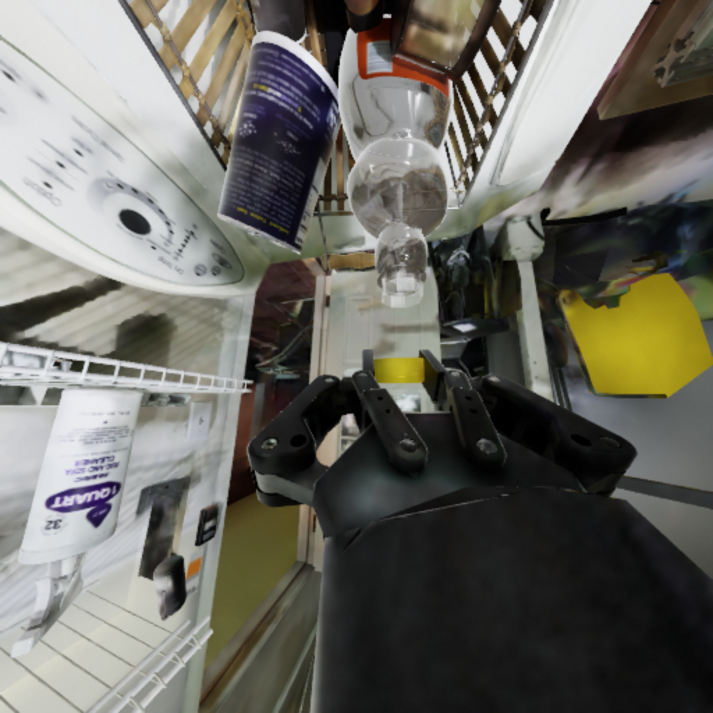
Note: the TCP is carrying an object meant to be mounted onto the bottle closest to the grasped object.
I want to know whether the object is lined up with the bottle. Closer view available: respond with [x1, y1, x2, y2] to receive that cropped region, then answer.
[330, 250, 470, 390]
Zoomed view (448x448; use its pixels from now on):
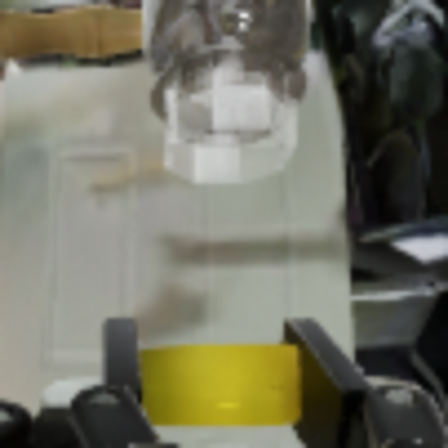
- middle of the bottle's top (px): [228, 157]
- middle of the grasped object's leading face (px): [217, 348]
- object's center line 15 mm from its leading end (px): [219, 418]
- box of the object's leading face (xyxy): [138, 343, 297, 353]
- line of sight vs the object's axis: 87 deg
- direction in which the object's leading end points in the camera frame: [-0.02, -1.00, 0.07]
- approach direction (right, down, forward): [0.03, -0.97, 0.22]
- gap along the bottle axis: 0.0412 m
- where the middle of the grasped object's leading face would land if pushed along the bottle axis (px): [214, 174]

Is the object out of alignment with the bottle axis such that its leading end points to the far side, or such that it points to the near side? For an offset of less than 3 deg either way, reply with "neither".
near side

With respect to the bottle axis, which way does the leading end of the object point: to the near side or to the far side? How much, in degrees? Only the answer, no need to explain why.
near side, 9 deg

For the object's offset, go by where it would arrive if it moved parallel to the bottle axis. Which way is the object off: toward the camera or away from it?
Away from the camera, 7.8 mm.

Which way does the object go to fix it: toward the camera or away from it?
Toward the camera, 7.8 mm.

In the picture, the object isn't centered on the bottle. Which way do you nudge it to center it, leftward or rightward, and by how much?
Rightward, 3.2 mm

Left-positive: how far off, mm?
3.2 mm
